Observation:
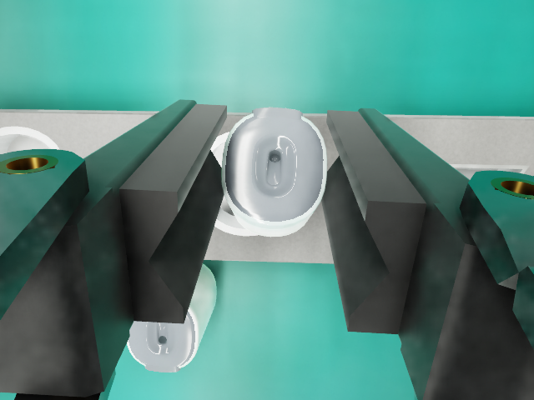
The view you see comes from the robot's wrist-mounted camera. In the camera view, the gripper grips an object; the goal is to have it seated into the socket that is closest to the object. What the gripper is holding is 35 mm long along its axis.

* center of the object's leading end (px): (272, 190)
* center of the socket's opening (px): (245, 184)
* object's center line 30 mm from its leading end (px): (274, 170)
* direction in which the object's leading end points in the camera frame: [0.00, 0.15, 0.99]
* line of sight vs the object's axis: 9.9 degrees
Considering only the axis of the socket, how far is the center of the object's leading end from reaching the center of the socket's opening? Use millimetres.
Can't tell exactly from nearly end-on: about 0 to 16 mm. A look from the side would help.
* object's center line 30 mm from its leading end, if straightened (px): (268, 214)
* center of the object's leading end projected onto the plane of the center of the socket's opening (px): (273, 187)
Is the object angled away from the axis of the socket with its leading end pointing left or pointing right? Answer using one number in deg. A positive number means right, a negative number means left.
-2.4
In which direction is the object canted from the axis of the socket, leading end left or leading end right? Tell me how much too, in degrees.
left, 2.4 degrees
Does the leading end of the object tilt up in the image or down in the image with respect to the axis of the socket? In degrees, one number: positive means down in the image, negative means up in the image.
+21.8
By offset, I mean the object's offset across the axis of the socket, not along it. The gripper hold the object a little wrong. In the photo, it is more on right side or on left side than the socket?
Right side
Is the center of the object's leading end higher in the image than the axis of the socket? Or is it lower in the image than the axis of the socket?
lower
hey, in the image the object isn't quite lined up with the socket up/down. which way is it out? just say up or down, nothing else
down
